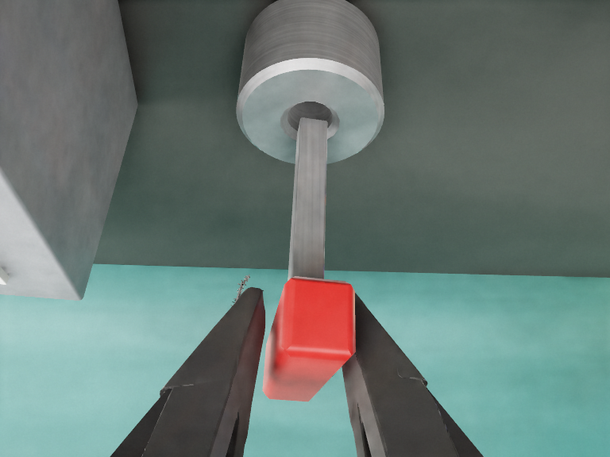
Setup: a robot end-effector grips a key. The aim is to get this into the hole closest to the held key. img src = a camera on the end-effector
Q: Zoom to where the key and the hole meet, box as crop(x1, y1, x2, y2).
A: crop(240, 30, 410, 200)
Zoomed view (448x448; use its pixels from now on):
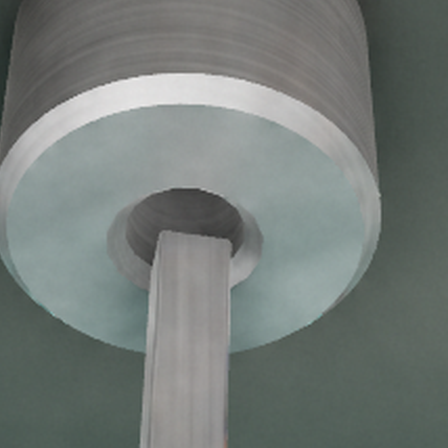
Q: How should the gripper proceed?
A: It's lined up and straight, so push it straight in.
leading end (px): [190, 255]
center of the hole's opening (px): [184, 245]
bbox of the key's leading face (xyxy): [150, 226, 232, 283]
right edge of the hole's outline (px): [257, 247]
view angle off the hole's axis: 47°
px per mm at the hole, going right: 8.9
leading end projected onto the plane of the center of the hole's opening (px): [190, 247]
